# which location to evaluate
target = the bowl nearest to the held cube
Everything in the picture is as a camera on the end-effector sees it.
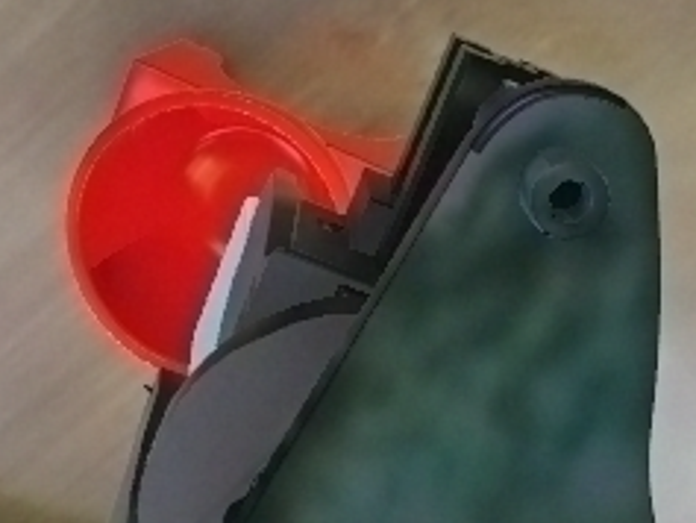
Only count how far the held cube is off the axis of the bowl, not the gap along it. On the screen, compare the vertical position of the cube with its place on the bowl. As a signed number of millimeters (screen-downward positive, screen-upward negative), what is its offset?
+3.5 mm
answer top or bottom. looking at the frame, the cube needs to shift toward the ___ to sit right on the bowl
top
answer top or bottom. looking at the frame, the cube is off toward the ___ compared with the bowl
bottom
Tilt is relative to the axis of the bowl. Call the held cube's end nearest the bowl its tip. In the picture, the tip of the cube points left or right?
left
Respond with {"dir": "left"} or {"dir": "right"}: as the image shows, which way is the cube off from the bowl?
{"dir": "right"}
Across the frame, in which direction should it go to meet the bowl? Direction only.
left
